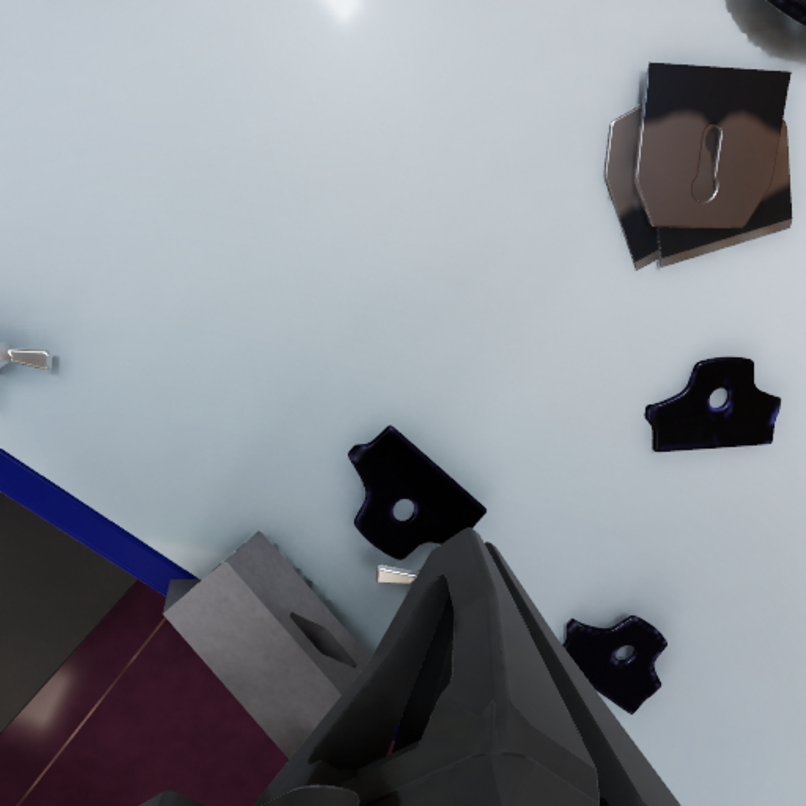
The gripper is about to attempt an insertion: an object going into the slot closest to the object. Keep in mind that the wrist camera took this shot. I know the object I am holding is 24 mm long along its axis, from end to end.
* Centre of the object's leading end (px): (402, 601)
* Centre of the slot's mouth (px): (323, 640)
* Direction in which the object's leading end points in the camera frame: [-0.68, 0.59, 0.42]
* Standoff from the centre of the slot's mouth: 28 mm

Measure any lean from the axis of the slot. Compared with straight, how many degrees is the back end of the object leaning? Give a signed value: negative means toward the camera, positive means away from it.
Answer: -5°

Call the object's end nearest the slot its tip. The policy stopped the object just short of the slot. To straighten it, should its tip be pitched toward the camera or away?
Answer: Its tip should be pitched toward the camera.

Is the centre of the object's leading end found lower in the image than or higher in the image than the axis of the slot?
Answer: Lower

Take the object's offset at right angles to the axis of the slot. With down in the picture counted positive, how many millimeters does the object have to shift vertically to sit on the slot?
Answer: -4 mm
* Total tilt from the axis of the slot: 5°
